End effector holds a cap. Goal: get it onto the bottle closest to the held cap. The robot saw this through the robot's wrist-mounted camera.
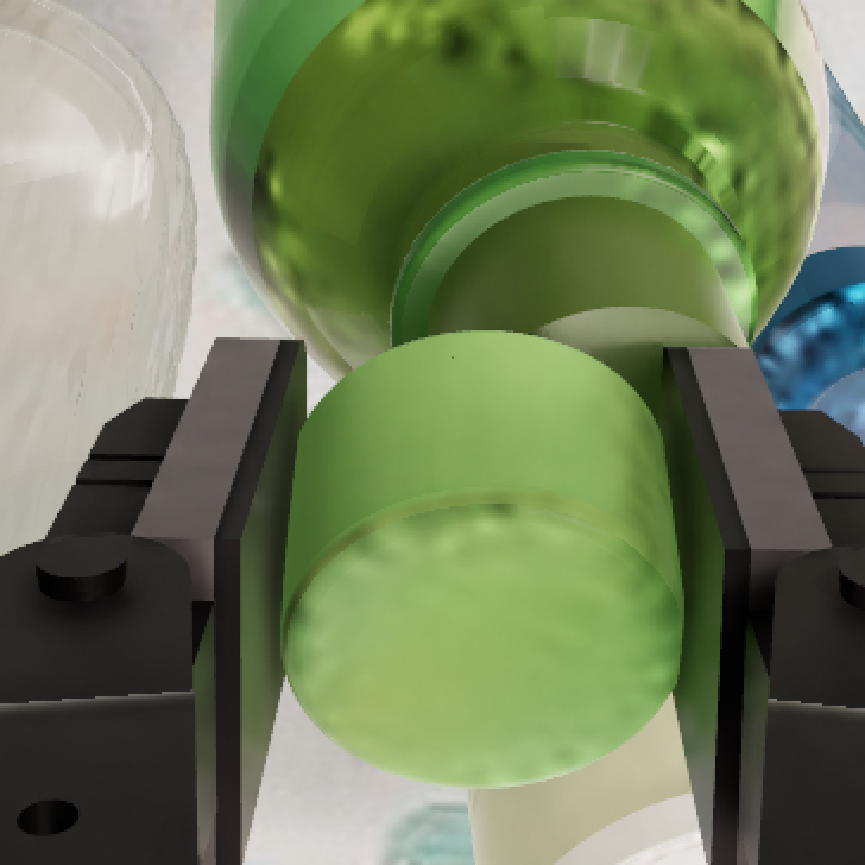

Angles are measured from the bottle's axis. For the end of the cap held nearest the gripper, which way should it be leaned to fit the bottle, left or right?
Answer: right

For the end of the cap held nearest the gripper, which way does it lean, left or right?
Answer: left

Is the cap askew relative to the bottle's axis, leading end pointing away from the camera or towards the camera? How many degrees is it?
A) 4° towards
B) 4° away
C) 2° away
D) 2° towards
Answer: A

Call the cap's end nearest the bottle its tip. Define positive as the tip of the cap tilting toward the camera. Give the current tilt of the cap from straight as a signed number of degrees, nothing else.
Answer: 4
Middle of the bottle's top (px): (611, 447)
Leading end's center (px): (479, 477)
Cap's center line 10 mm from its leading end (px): (482, 573)
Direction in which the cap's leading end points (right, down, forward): [-0.04, -0.48, 0.88]
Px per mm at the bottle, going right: 12.6
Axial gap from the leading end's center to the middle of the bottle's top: 2 mm
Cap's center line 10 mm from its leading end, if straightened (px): (494, 563)
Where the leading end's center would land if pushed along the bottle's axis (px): (476, 463)
